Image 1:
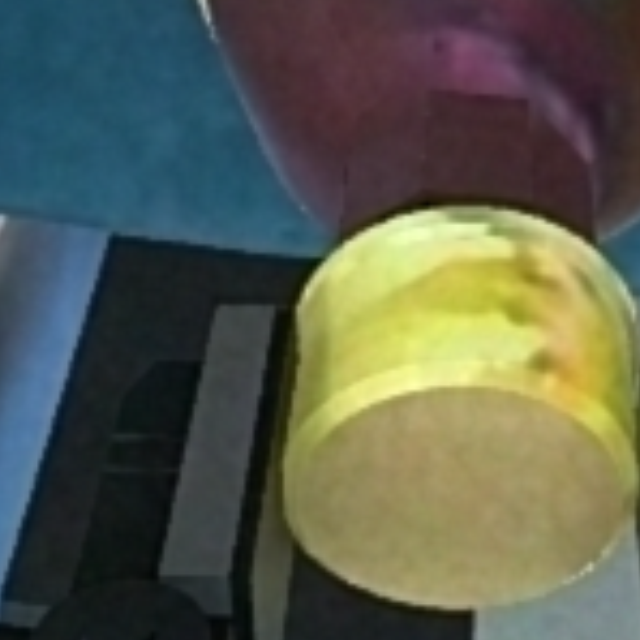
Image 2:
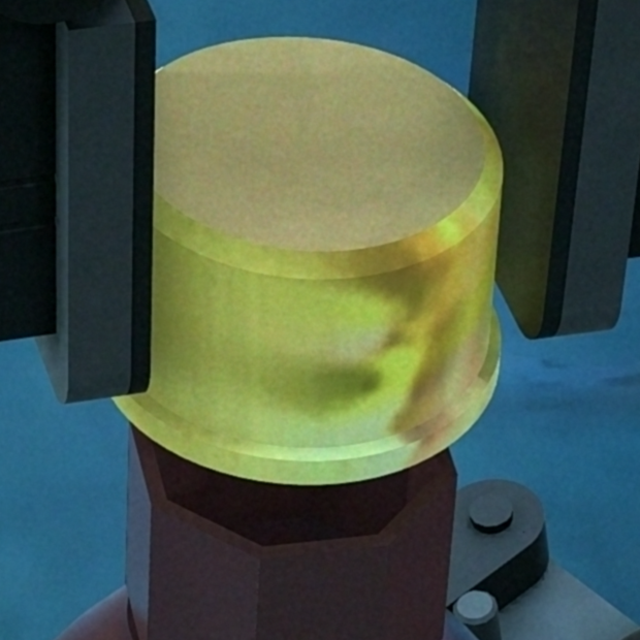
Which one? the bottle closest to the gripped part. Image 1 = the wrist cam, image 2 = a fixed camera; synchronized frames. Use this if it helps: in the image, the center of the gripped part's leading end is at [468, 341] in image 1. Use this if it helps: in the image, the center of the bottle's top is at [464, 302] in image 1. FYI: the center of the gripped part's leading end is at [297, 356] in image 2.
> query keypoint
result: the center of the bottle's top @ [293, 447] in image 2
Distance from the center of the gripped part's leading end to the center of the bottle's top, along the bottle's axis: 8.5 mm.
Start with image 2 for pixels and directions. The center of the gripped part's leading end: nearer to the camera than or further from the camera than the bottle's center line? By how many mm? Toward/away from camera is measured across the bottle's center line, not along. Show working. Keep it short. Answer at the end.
Image 2: leading end at [297, 356], bottle at [293, 447]
Image 1: leading end at [468, 341], bottle at [464, 302]
Let g be the gap along the axis, d the offset away from image 2's camera, and s the offset to the right in image 2
s ≈ 0.0 mm
In image 2 it looks 7.5 mm out along the axis: 0.75 g + 0.66 d = 7.5
In image 1 it looks 3.9 mm out along the axis: 0.6 g - 0.76 d + 0.24 s = 3.9
Solving: g = 8.6 mm, d = 1.6 mm
=> Further, 1.6 mm
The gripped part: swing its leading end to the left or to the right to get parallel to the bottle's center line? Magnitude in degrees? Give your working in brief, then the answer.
Leading end at [297, 356]
20 mm back along its center line: [310, 165]
If it were straight, that would be at [306, 164]
The difference has a component of 3.8 px to the right
At about 12.59 px/mm, that's 3.8 / 12.59 = 0.3 mm
Its rear end leans asin(0.3 / 20) = 1° that way, so its leading end points to the left
=> Right, 1°
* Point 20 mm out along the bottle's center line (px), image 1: [460, 432]
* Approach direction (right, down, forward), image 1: [-0.07, -0.65, 0.76]
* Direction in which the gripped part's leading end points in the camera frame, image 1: [-0.08, -0.65, 0.75]
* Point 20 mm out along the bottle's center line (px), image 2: [302, 260]
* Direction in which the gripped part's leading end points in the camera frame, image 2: [-0.05, 0.76, 0.64]
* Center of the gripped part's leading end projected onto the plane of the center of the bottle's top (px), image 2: [293, 433]
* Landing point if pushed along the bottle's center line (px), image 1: [469, 289]
